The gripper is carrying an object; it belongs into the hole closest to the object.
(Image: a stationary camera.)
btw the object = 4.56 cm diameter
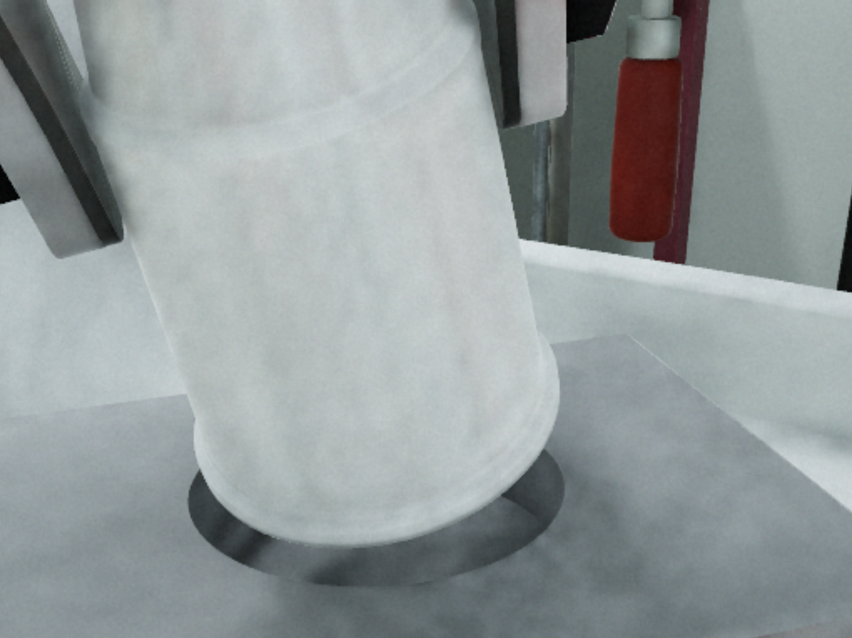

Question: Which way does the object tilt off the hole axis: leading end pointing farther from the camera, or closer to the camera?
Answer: Farther
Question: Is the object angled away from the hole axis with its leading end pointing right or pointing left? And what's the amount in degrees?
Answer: 10° right
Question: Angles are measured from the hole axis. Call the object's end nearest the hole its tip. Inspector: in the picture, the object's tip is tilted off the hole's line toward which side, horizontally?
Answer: Right
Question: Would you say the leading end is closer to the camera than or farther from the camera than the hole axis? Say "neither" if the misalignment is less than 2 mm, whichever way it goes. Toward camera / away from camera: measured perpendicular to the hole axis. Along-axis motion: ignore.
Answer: neither
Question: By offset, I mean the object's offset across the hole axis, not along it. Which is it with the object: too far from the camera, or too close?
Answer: Too close to the camera, 0.7 mm.
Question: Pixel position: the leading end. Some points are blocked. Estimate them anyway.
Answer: (377, 409)
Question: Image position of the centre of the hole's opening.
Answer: (377, 482)
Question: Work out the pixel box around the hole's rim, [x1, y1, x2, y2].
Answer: [188, 404, 563, 586]
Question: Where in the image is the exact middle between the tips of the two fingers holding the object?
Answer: (302, 147)
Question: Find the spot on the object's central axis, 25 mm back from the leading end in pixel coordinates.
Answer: (331, 244)
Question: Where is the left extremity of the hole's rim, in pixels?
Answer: (189, 490)
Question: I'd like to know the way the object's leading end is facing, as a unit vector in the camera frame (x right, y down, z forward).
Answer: [0.15, 0.68, 0.72]
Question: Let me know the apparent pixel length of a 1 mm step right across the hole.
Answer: 7.7
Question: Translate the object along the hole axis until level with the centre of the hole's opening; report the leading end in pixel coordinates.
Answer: (380, 485)
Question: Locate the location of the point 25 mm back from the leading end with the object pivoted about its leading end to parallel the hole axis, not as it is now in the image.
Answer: (369, 212)
